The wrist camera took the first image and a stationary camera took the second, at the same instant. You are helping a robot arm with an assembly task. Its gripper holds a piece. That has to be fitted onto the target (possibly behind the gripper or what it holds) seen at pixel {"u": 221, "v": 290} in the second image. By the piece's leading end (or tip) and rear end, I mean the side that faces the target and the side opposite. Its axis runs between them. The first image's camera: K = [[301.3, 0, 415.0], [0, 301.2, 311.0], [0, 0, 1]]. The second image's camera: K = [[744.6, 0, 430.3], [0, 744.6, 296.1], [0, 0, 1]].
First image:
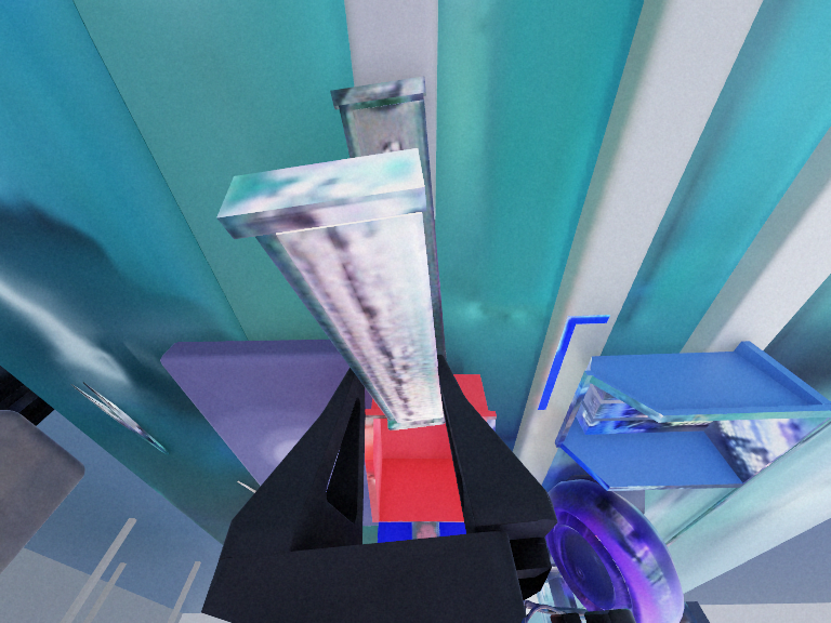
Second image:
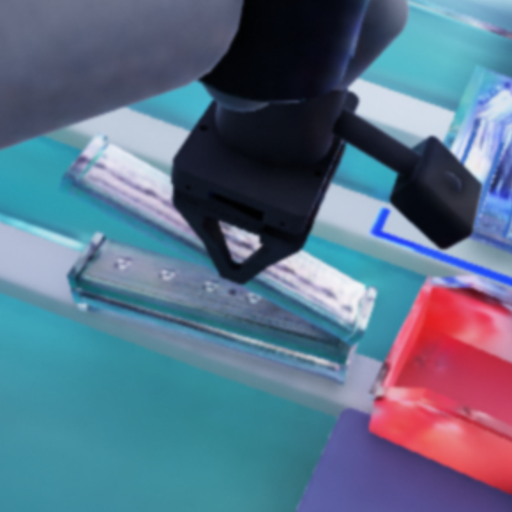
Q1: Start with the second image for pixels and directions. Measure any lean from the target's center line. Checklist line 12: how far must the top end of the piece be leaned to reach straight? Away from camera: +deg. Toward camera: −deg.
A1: 5.3°

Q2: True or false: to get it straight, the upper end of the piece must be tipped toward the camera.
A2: False

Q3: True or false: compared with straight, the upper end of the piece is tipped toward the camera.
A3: True

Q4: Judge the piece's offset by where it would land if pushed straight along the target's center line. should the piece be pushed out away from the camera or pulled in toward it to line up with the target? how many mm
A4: pushed out away from the camera, 11 mm

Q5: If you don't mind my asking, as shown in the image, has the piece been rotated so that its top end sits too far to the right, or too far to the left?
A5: Its top end sits 19.7° too far to the right.

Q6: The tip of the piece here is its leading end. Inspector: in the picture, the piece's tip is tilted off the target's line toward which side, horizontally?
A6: Left

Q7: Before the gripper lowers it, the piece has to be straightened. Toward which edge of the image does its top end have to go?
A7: Left

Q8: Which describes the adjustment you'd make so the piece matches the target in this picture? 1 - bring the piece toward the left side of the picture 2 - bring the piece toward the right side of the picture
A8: 1
